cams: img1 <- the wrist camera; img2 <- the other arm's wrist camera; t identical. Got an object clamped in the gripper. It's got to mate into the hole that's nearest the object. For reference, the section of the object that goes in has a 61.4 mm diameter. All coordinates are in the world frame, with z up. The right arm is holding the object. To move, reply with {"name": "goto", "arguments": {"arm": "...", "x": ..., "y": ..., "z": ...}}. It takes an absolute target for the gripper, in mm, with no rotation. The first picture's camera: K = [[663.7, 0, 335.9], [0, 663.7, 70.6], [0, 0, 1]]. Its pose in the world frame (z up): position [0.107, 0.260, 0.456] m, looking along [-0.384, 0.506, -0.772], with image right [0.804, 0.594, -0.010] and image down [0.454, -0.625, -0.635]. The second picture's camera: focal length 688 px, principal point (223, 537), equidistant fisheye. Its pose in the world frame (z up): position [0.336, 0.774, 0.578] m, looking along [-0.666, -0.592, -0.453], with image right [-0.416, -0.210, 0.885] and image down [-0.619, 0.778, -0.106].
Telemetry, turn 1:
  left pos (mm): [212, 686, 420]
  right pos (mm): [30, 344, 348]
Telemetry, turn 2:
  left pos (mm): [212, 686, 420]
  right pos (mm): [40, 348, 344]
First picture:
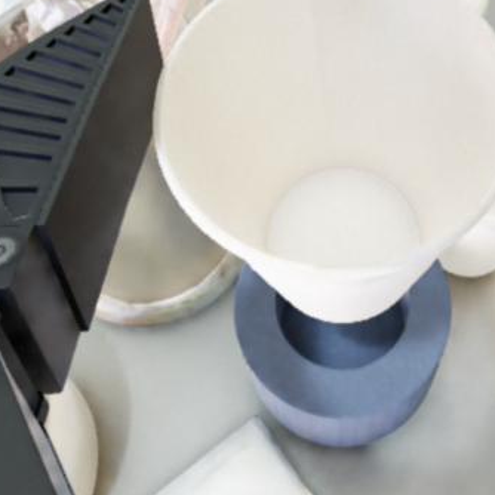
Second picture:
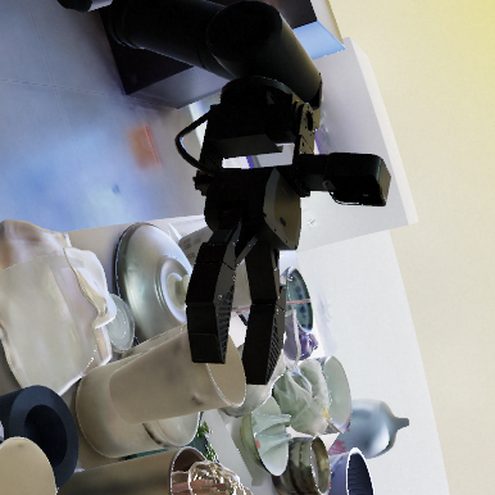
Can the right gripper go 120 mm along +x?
{"name": "goto", "arguments": {"arm": "right", "x": 160, "y": 348, "z": 344}}
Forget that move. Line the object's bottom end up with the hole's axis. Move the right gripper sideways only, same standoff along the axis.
{"name": "goto", "arguments": {"arm": "right", "x": 29, "y": 362, "z": 344}}
